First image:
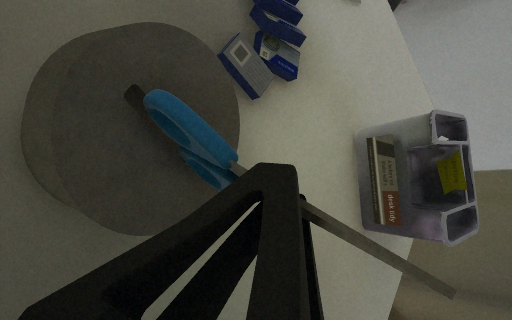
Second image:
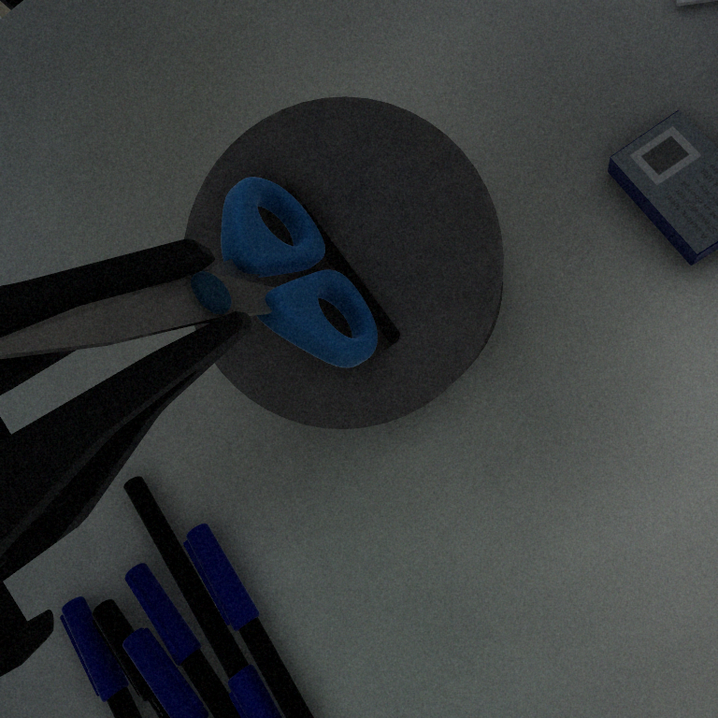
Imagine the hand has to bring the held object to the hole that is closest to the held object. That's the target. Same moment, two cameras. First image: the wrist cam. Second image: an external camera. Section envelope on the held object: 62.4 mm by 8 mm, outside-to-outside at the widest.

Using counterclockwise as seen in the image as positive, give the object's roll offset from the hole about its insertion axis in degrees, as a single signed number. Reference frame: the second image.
-4
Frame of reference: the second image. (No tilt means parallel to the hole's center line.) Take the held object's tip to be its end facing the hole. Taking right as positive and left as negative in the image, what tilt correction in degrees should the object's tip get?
-8°
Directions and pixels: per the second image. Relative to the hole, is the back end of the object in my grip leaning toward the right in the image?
No
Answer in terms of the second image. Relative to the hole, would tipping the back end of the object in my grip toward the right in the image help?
Yes
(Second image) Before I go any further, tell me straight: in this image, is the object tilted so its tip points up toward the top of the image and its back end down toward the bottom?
Yes
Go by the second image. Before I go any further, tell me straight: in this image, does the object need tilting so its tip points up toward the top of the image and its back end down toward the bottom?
No
